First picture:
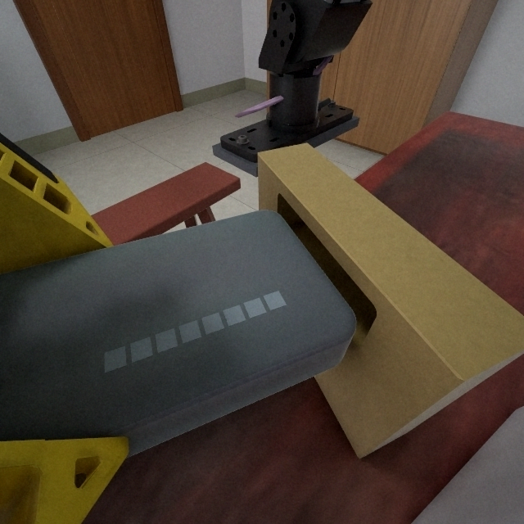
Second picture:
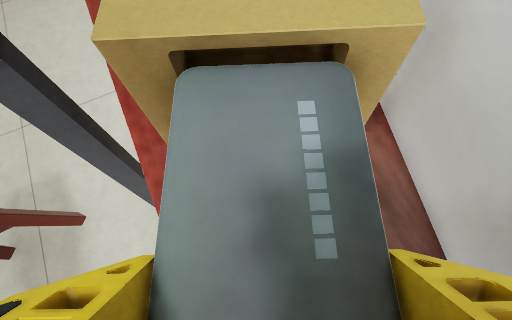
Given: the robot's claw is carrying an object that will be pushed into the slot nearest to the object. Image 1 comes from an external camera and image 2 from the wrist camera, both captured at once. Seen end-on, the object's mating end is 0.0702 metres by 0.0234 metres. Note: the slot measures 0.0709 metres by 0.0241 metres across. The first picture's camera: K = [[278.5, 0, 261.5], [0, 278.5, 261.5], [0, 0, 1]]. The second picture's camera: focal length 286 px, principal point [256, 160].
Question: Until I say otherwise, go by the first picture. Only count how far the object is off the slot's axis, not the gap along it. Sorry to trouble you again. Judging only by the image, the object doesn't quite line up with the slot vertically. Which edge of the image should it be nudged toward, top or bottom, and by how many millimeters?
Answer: Top, 4.3 mm

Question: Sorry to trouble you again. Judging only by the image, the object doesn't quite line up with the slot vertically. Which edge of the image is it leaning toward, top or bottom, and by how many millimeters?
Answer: Bottom, 4.3 mm

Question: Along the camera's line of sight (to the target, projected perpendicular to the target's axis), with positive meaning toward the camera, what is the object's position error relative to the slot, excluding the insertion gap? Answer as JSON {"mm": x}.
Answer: {"mm": -2.5}

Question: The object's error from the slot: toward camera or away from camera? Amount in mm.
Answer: Away from camera, 2.5 mm.
